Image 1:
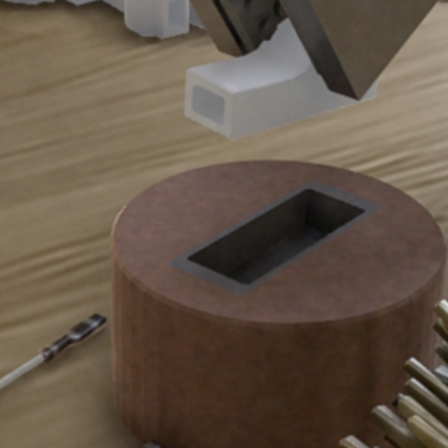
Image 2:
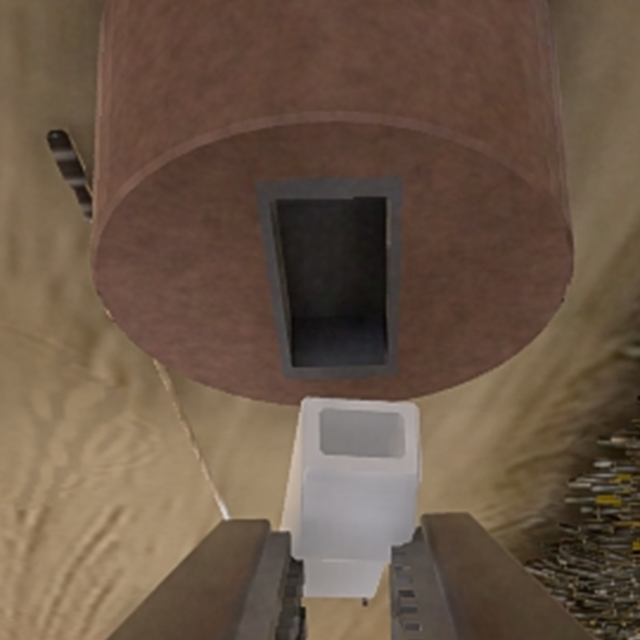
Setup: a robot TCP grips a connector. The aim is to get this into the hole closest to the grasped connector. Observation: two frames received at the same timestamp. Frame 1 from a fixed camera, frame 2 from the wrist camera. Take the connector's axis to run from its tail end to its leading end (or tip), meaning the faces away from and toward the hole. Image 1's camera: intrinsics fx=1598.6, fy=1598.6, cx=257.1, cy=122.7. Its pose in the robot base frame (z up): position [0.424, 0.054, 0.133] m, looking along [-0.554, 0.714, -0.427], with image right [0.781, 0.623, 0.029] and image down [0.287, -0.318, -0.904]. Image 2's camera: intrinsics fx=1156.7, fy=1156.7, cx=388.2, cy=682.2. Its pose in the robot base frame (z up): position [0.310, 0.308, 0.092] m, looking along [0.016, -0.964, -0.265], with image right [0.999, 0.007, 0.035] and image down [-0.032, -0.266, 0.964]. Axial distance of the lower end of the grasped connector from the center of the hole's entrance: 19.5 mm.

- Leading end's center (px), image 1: (282, 107)
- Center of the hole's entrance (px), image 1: (279, 233)
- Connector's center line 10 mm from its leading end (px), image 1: (288, 36)
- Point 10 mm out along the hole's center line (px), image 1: (281, 169)
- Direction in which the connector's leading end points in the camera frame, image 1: [-0.07, 0.92, 0.38]
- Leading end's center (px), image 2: (341, 476)
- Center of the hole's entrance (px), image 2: (335, 292)
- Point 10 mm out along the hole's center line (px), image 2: (337, 383)
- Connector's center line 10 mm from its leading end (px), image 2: (343, 573)
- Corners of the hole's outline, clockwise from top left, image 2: (268, 200), (390, 196), (388, 365), (291, 367)
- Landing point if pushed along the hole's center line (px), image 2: (336, 295)
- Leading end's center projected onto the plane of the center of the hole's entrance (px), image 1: (277, 235)

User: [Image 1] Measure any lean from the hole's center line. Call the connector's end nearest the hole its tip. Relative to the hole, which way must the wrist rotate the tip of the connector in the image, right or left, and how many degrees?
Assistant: Right, 2 degrees

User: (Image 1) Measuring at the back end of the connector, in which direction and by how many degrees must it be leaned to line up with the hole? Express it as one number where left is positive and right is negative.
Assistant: +2°

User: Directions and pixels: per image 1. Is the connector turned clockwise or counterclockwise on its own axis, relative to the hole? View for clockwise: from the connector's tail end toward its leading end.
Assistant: Clockwise

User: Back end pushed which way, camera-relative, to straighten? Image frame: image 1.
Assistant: Toward the camera.

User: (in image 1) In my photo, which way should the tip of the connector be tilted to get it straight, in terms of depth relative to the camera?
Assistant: Away from the camera
